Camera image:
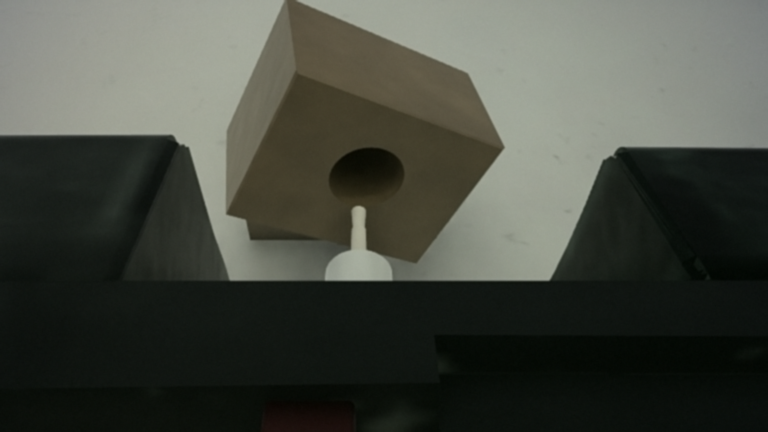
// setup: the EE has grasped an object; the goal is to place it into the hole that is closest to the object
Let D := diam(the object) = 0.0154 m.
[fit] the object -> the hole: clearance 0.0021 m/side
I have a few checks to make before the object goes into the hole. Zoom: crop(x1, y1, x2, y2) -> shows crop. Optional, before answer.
crop(250, 90, 480, 320)
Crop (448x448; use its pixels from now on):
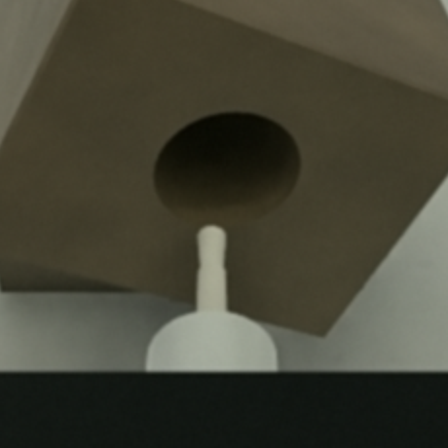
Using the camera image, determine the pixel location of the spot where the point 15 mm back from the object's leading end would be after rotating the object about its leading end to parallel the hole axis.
(228, 311)
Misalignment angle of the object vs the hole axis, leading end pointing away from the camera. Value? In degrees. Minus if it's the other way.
6
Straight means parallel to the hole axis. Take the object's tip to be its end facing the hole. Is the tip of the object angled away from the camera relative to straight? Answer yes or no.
yes
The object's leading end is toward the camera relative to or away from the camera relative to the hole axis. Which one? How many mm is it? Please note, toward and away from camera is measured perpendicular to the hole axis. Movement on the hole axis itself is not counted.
7.9 mm away
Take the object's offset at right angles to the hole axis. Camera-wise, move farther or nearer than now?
Nearer
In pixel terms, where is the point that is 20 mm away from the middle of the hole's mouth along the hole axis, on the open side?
(252, 277)
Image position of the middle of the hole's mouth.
(227, 172)
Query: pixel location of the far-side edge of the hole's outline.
(238, 225)
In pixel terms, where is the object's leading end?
(211, 232)
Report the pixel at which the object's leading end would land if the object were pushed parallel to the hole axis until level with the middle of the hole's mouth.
(209, 221)
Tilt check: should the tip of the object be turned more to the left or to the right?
left
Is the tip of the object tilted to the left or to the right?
The tip is tilted to the right.
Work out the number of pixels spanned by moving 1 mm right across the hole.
7.6
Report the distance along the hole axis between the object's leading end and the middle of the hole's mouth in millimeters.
2.2 mm
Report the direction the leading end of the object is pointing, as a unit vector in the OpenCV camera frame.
[-0.03, -0.62, 0.78]
